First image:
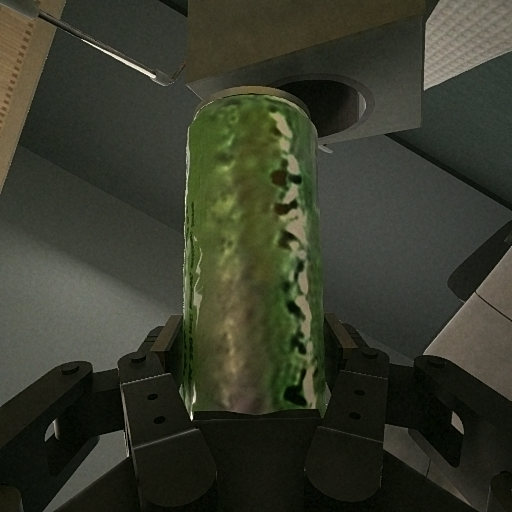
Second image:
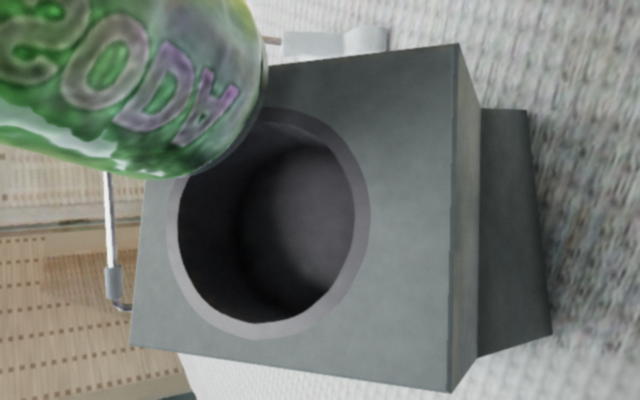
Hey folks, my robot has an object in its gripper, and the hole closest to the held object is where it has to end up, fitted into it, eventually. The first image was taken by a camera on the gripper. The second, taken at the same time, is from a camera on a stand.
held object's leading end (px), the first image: (252, 121)
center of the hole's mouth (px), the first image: (307, 114)
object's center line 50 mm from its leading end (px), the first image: (252, 230)
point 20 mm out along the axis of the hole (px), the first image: (308, 150)
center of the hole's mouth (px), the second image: (258, 220)
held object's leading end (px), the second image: (185, 86)
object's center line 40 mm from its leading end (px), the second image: (64, 16)
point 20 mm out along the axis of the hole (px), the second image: (218, 212)
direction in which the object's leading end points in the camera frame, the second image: [0.37, 0.15, 0.92]
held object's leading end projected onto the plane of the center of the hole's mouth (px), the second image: (222, 106)
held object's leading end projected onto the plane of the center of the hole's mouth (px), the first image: (252, 84)

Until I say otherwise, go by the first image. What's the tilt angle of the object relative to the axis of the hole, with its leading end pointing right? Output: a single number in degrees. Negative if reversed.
-1

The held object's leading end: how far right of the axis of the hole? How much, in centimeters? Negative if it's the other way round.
-2.69

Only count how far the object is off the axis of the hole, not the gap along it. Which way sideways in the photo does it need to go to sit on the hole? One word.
right

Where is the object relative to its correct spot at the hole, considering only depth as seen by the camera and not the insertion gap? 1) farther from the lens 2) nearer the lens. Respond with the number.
2

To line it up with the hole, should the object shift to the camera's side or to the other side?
the other side

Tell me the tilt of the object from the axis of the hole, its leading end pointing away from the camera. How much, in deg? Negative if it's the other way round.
1

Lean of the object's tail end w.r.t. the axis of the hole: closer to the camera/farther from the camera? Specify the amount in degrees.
closer, 1°

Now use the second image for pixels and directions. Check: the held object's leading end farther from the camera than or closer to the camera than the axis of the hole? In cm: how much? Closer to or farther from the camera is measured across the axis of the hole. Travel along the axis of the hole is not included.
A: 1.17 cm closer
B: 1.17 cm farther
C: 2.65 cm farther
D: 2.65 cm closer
C
